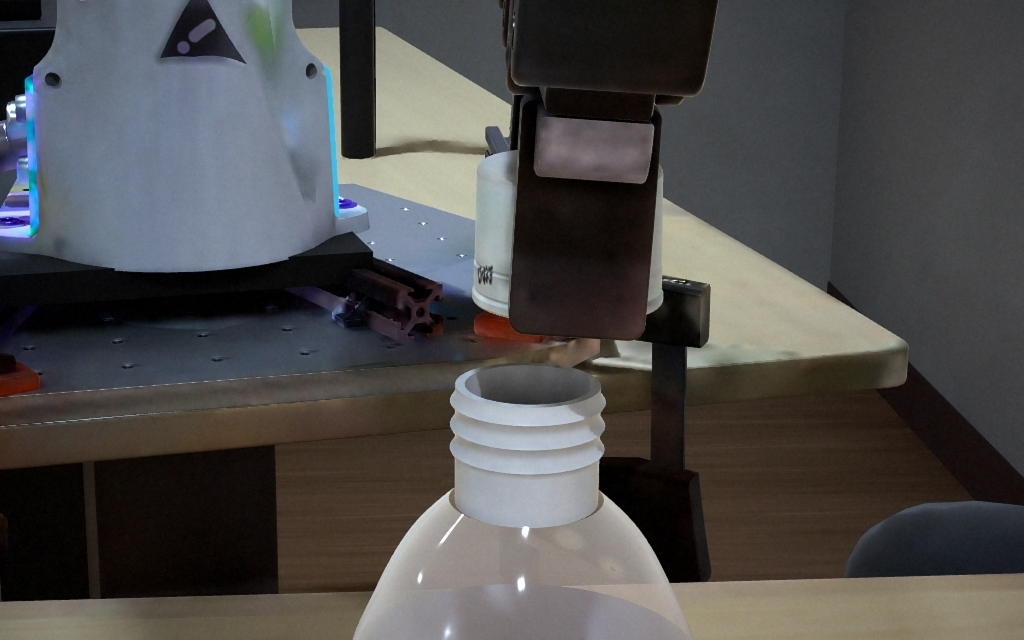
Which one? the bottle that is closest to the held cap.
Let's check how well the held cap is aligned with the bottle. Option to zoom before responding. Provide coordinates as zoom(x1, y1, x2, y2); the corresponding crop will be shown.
zoom(390, 140, 800, 550)
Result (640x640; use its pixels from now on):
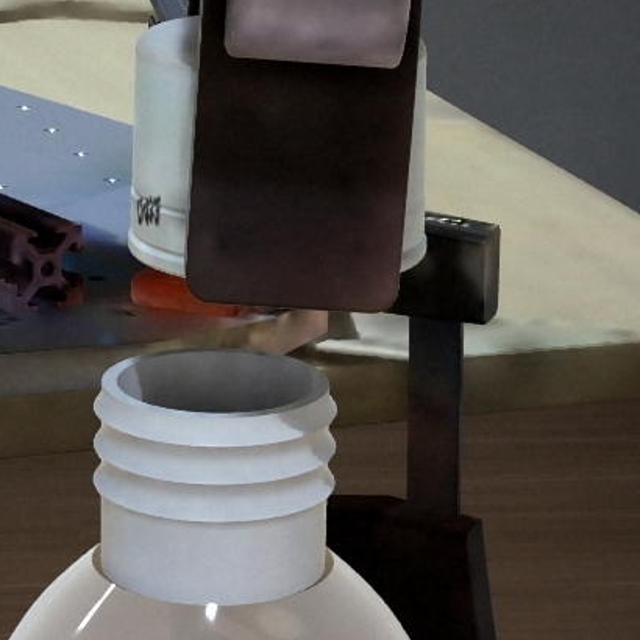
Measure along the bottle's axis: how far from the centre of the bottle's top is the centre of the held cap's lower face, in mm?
15.5 mm
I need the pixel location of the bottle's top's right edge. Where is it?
(330, 383)
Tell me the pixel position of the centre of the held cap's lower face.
(276, 248)
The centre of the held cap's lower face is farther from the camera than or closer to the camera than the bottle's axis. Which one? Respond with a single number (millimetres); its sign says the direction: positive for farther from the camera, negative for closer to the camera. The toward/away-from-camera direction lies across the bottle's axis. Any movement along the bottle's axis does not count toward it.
-0.8
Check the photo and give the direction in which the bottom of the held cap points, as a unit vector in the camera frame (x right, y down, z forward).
[-0.01, 0.96, 0.27]
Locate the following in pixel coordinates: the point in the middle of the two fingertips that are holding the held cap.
(278, 257)
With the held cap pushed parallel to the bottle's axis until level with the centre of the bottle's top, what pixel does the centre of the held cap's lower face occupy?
(273, 385)
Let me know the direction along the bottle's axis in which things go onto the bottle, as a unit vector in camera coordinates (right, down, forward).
[-0.01, 0.96, 0.28]
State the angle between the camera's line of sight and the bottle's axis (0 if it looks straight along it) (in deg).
72°
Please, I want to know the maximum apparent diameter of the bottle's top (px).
229 px
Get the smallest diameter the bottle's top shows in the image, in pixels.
71 px
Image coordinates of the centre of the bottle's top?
(215, 381)
